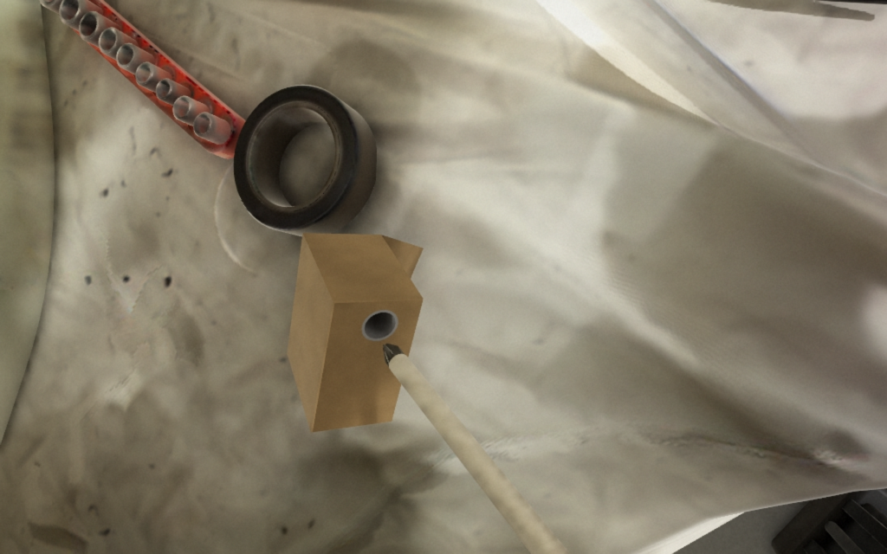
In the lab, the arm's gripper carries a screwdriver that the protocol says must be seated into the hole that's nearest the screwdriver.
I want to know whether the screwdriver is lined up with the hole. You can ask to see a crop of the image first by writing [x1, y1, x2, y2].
[270, 230, 510, 470]
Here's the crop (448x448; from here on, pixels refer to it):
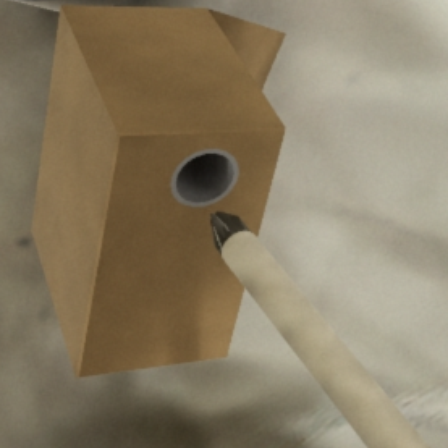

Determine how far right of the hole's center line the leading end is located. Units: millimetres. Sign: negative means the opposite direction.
-1.2

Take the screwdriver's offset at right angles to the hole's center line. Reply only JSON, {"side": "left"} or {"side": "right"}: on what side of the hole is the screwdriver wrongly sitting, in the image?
{"side": "left"}

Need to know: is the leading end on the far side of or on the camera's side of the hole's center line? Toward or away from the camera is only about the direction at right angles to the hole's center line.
camera's side

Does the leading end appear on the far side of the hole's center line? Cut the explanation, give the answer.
no

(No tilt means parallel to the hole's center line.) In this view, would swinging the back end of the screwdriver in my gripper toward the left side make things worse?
No
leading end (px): [214, 216]
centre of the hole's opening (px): [205, 178]
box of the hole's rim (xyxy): [175, 153, 233, 202]
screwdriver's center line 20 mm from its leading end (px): [291, 313]
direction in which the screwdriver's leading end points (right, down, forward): [-0.51, -0.46, 0.73]
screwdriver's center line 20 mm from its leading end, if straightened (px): [270, 326]
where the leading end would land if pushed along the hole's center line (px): [183, 155]
